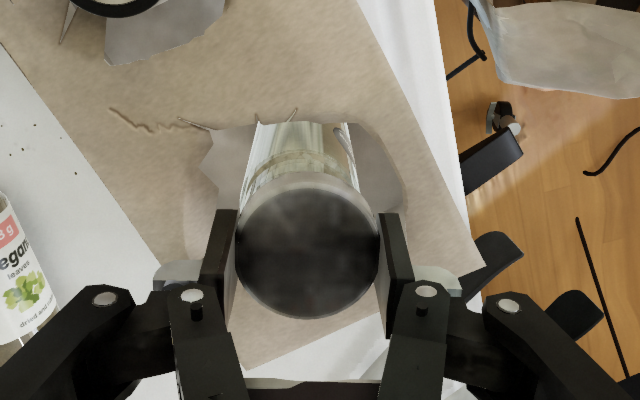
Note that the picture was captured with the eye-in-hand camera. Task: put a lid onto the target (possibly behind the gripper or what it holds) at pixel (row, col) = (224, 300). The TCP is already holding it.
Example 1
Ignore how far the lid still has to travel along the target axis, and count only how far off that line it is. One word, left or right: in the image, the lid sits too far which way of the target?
right

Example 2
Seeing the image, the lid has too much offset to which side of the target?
The right

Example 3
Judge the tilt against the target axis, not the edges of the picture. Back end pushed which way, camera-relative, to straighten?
Away from the camera.
